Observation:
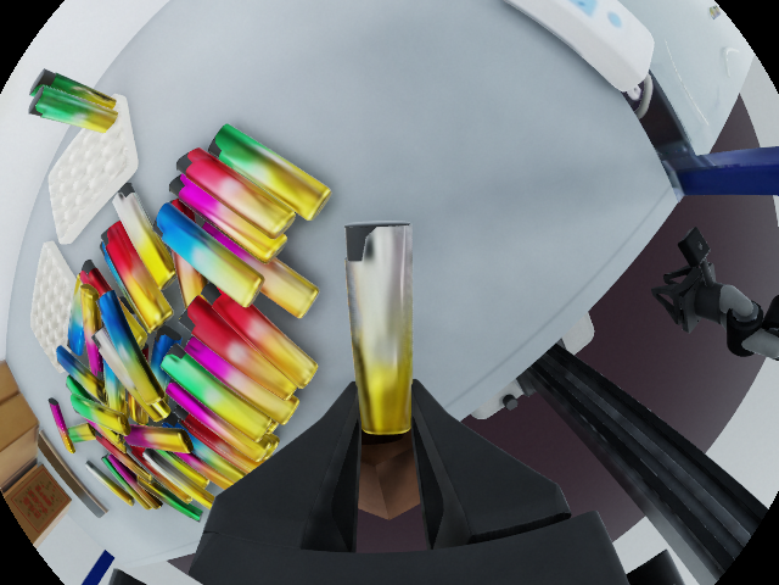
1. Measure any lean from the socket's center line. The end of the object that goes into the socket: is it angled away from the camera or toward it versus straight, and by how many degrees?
Away from the camera, 8°
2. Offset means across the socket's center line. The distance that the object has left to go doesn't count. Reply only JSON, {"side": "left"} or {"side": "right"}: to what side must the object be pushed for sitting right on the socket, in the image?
{"side": "left"}
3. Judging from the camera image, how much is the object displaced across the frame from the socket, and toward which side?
4.6 mm toward the right
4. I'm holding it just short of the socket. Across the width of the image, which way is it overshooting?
To the right.
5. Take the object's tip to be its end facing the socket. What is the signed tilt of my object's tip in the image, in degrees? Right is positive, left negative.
-5°
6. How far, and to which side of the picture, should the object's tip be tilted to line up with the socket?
5° to the right
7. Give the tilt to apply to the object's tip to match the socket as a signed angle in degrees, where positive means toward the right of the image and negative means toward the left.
+5°
